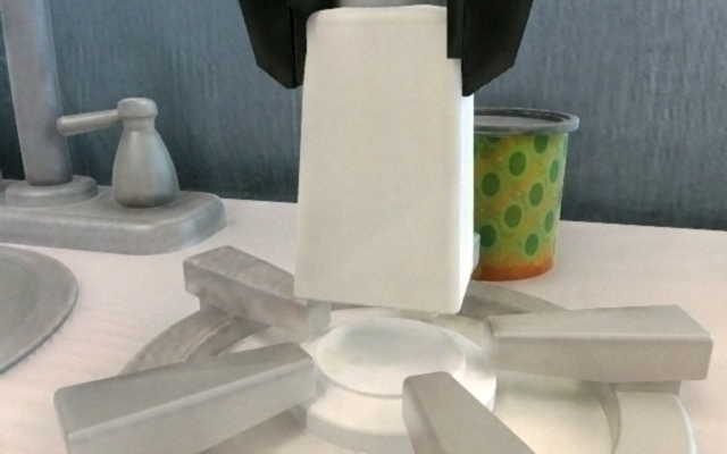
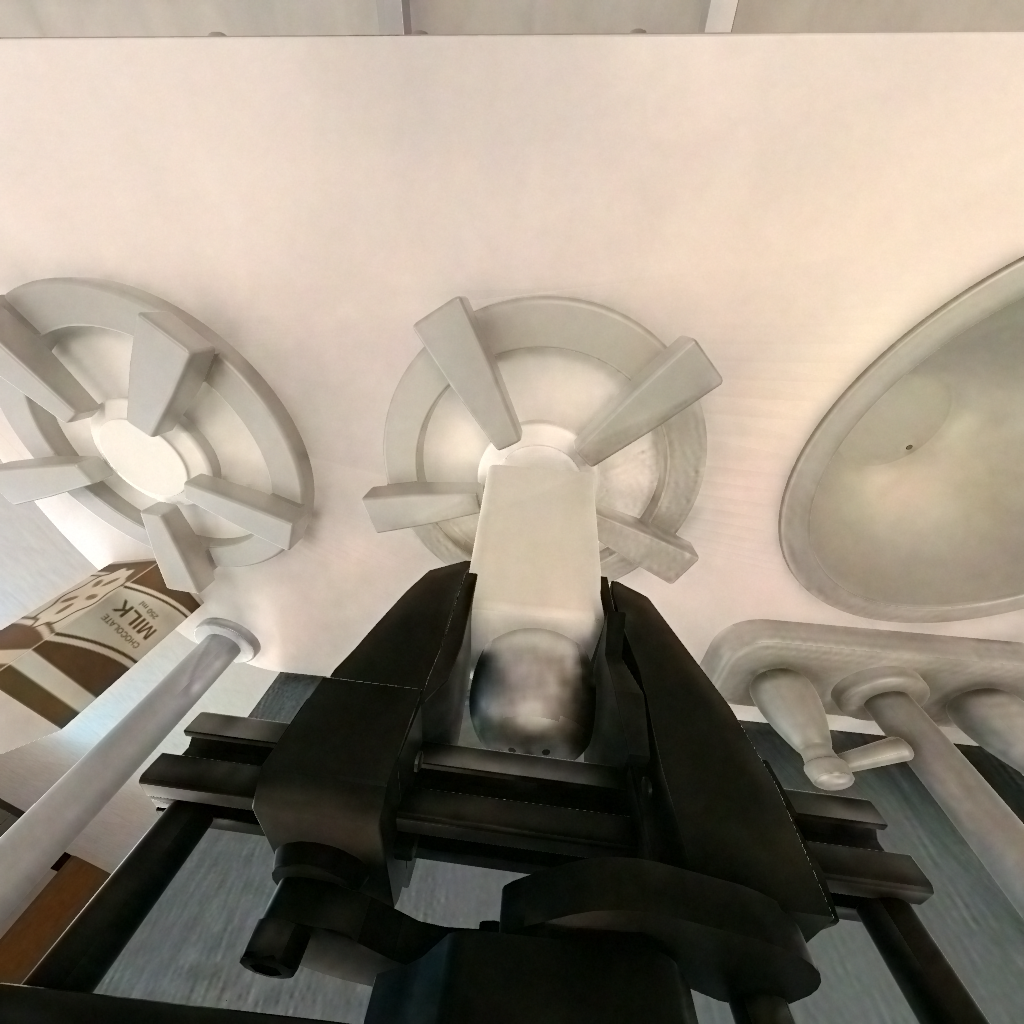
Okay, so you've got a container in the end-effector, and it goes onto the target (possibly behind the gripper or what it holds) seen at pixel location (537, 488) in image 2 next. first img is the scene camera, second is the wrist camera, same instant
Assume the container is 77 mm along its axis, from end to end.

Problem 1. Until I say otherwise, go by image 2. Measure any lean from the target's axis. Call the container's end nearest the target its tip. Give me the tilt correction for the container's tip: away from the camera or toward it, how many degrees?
Away from the camera, 4°

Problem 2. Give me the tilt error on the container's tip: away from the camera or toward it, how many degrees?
Toward the camera, 4°

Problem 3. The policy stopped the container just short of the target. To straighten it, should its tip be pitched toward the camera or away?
Its tip should be pitched away from the camera.
